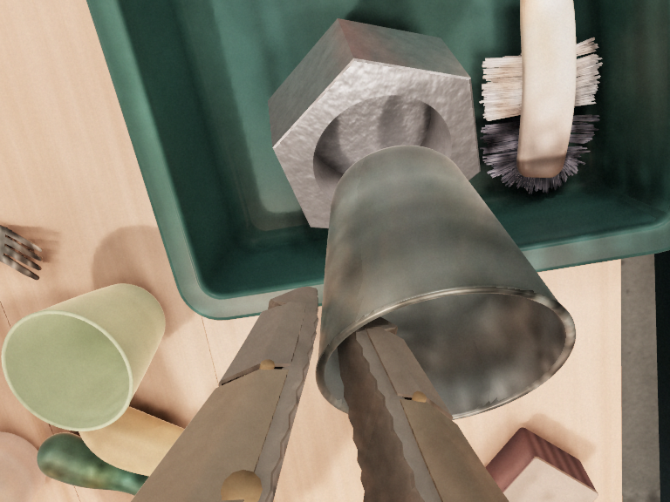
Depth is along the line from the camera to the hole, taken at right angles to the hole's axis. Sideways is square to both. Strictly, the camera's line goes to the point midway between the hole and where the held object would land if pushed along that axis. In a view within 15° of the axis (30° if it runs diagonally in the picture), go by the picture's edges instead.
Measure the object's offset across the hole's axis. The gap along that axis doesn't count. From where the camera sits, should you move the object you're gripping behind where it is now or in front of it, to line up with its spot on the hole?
Behind
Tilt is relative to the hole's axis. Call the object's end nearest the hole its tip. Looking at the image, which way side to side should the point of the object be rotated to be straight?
Left
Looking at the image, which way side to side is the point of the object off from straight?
Right
